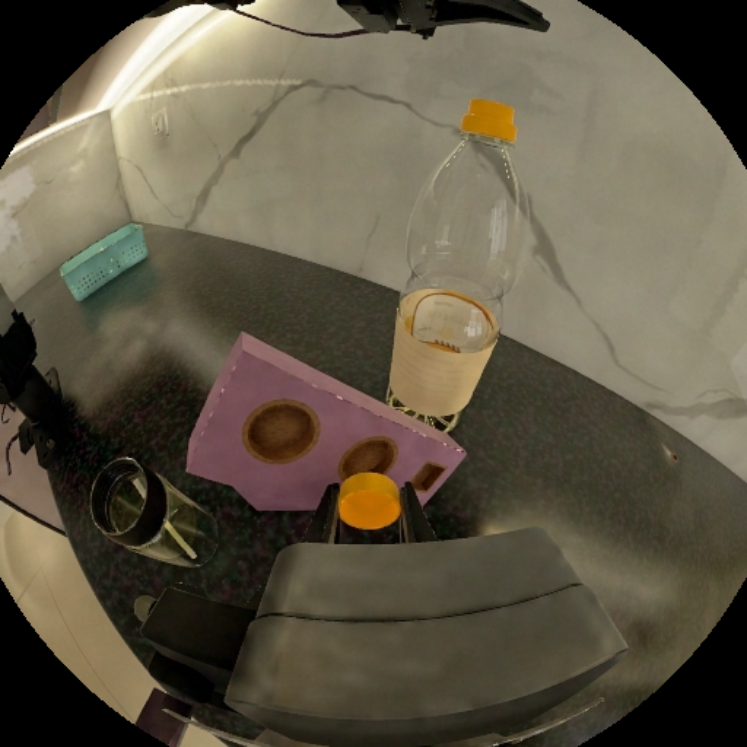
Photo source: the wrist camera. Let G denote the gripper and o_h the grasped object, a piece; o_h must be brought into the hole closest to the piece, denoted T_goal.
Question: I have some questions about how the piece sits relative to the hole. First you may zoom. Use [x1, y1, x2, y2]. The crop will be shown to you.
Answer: [260, 420, 420, 580]
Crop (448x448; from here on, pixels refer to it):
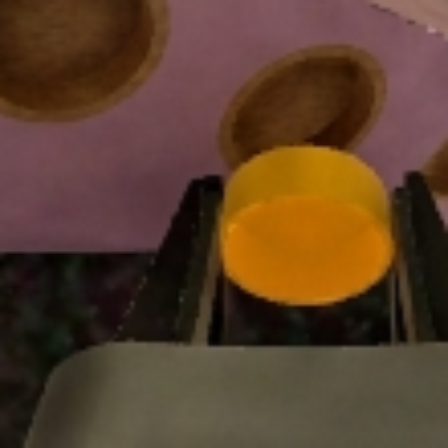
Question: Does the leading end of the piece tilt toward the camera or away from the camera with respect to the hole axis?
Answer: Away
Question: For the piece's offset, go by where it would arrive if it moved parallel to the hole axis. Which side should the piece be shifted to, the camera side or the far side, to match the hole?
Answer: The far side, 3.9 mm.
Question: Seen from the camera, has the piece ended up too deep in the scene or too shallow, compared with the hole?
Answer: Too shallow
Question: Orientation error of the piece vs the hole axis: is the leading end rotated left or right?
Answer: Right
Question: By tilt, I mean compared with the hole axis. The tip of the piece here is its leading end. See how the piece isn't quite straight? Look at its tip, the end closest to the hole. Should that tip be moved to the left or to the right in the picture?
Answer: Left
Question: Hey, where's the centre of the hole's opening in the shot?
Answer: (305, 118)
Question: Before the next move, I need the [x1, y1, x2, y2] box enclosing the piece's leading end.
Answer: [224, 141, 387, 251]
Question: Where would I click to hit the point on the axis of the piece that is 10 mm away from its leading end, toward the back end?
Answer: (304, 242)
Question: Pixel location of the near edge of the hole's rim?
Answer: (278, 70)
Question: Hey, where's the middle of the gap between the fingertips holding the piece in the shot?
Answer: (307, 199)
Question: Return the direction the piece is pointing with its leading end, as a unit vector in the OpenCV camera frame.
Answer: [0.00, -0.39, 0.92]
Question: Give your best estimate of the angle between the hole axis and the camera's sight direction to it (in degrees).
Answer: 50 deg
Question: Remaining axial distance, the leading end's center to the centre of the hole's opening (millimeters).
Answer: 20.1 mm
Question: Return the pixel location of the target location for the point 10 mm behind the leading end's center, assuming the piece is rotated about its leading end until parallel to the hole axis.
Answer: (329, 241)
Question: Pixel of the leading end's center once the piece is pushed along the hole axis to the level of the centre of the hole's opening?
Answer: (262, 127)
